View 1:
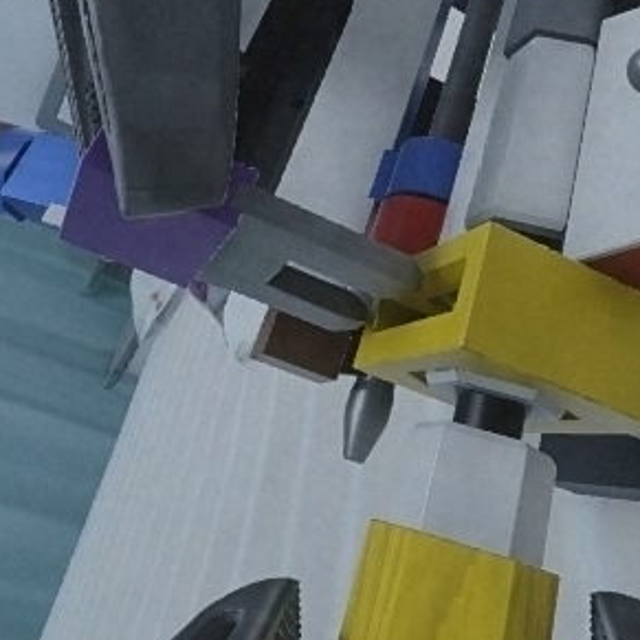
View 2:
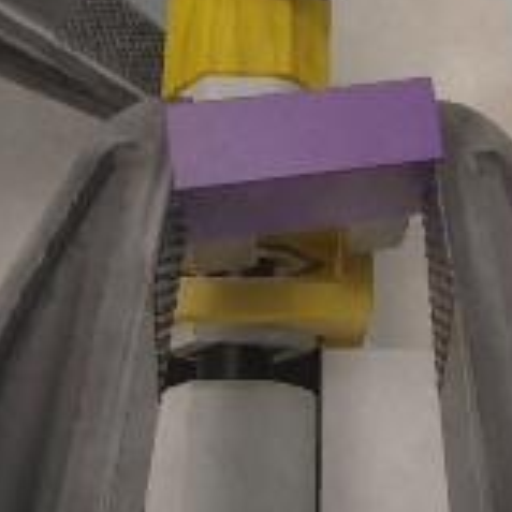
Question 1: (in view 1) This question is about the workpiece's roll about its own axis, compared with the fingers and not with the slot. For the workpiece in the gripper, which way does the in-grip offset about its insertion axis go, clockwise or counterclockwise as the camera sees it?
counterclockwise
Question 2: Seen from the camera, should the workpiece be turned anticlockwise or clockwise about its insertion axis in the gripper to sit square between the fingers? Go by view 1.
Clockwise
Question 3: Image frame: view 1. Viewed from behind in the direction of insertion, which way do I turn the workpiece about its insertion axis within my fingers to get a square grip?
Clockwise
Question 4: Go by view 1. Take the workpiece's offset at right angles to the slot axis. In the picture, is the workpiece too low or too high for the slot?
It's too low in the picture.
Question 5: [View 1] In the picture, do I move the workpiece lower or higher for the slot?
Move it higher in the picture.
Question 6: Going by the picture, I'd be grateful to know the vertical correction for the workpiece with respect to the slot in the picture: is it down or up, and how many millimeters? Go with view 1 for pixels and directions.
Up, 2 mm
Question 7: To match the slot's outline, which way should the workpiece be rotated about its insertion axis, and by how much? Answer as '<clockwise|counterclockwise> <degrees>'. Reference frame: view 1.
clockwise 8
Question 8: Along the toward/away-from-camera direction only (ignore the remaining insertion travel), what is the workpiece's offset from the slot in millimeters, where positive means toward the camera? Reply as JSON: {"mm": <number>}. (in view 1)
{"mm": -7}
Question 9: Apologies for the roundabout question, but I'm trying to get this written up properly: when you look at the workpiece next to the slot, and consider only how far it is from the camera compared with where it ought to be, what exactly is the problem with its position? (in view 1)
It's too far from the camera
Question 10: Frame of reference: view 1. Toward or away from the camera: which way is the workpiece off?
Away from the camera
